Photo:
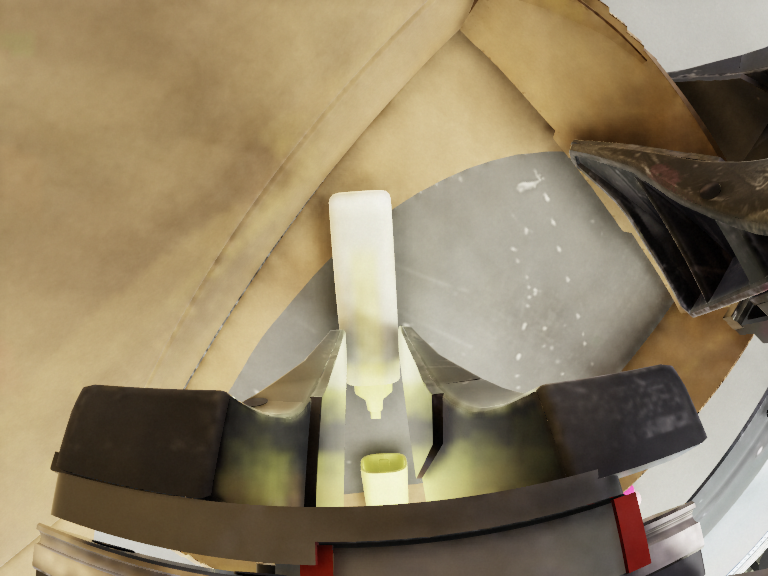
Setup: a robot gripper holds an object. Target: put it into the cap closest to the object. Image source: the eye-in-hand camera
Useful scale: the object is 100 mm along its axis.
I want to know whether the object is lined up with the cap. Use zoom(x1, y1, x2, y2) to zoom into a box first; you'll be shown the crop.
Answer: zoom(290, 350, 460, 520)
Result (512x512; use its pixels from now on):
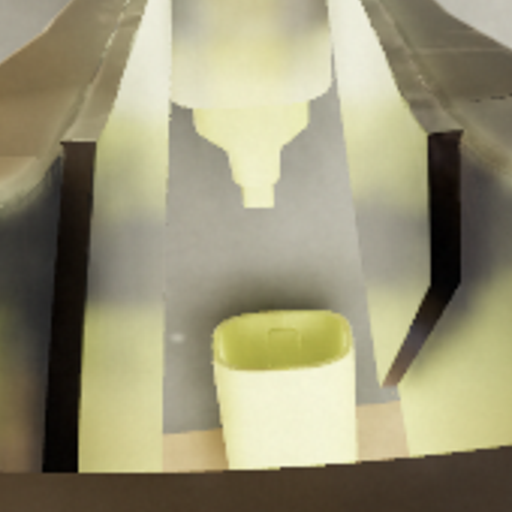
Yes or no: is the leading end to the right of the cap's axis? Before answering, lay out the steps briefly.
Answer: Leading end at (258, 205), cap at (282, 340)
Gap along the axis ≈ 30.8 mm
Pushed straight in, it lands at (272, 351)
Its miss has a component of 10.1 px to the left
Scale that way ≈ 5.99 px/mm
Offset = 10.1 / 5.99 = 1.7 mm
Answer: no
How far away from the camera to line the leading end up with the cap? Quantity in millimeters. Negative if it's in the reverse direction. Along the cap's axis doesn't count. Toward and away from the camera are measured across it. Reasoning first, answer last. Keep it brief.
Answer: Leading end at (258, 205), cap at (282, 340)
Gap along the axis ≈ 30.8 mm
Pushed straight in, it lands at (272, 351)
Its miss has a component of 11.0 px nearer to the camera
Scale that way ≈ 3.86 px/mm
Offset = 11.0 / 3.86 = 2.8 mm
Answer: 2.8
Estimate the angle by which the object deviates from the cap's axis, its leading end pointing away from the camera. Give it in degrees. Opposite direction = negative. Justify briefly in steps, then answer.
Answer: If it were straight, the object would be seen about 55° from end-on
It's seen about 52° from end-on
Its rear end leans 55 - 52 = 3° nearer to the camera, so its leading end points further from the camera
Answer: 3
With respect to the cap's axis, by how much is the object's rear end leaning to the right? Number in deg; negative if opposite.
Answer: 0
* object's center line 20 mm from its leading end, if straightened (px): (248, 92)
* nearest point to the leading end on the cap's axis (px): (268, 193)
